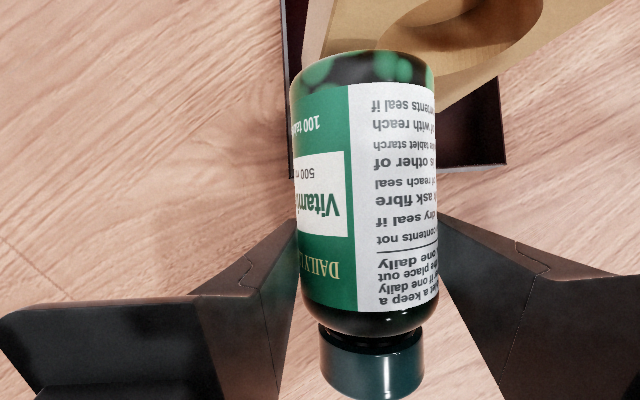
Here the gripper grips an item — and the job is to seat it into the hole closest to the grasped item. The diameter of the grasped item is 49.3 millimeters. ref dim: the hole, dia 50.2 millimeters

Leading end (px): (358, 76)
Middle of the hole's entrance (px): (448, 42)
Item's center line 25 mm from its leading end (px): (361, 147)
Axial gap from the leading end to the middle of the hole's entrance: 0.0074 m
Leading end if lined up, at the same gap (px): (450, 64)
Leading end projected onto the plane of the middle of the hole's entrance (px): (356, 56)
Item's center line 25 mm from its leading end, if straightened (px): (363, 146)
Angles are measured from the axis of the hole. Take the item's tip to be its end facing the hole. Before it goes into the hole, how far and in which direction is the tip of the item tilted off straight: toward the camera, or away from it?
5° toward the camera
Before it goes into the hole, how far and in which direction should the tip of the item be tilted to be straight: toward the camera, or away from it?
5° away from the camera
